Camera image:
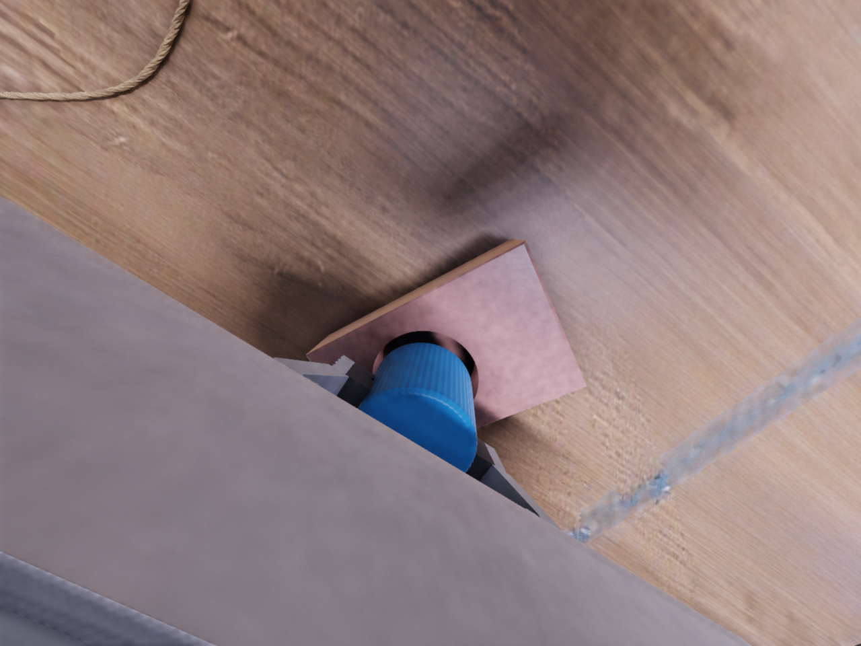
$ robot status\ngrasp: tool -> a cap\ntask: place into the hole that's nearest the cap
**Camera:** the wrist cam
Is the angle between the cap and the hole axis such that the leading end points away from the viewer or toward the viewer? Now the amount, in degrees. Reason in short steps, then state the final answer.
If it were straight, the cap would be seen about 33° from end-on
It's seen about 33° from end-on
Its rear end leans 33 - 33 = 0°
So: 0°

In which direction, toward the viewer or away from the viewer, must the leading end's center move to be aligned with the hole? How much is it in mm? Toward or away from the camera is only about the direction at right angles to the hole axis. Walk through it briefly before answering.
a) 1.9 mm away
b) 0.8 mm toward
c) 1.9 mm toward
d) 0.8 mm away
Leading end at [422, 387], hole at [424, 381]
Gap along the axis ≈ 2.1 mm
Pushed straight in, it lands at [423, 384]
Its miss has a component of 3.8 px away from the viewer
Scale that way ≈ 2.0 px/mm
Offset = 3.8 / 2.0 = 1.9 mm
So: c
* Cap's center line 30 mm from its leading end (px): [413, 437]
